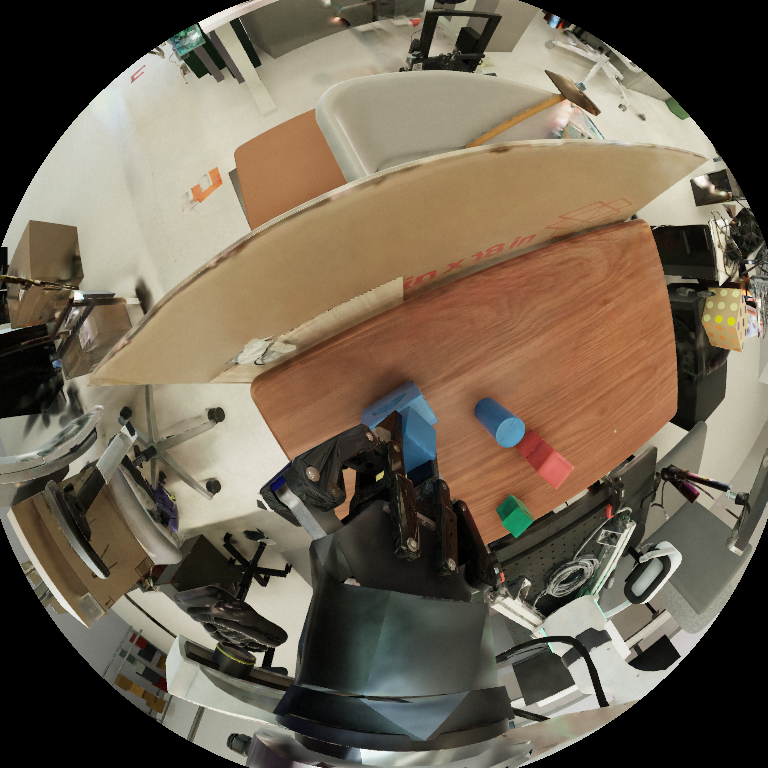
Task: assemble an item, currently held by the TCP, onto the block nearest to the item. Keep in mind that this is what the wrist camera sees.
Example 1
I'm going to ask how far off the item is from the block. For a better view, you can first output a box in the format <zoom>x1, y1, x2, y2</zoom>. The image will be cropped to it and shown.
<zoom>320, 310, 490, 480</zoom>
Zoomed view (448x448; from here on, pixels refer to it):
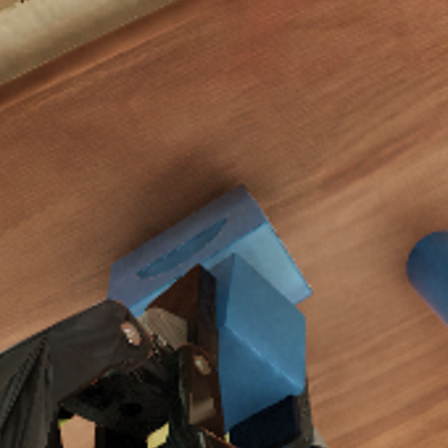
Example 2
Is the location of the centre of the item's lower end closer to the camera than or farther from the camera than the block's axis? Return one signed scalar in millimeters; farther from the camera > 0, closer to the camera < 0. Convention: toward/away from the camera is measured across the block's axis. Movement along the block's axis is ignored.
-9.2
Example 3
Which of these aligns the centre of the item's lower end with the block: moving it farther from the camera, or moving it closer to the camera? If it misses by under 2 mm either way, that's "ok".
Farther
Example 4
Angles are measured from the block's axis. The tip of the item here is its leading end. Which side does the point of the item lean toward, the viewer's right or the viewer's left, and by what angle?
The viewer's right, 15°
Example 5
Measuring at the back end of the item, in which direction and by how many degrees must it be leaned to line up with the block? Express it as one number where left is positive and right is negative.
-15°
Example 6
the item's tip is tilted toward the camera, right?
yes
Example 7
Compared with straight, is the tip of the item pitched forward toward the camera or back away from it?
The tip is pitched forward toward the camera.
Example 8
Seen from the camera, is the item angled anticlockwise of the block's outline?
Yes
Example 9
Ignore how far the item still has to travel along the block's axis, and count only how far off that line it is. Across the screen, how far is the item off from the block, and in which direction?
6.4 mm to the right
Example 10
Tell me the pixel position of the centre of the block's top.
(209, 309)
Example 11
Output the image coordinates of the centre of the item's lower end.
(232, 310)
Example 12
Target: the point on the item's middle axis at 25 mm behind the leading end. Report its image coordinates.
(222, 375)
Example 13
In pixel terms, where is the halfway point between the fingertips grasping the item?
(225, 329)
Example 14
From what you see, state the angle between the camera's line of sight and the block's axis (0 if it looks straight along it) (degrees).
23°
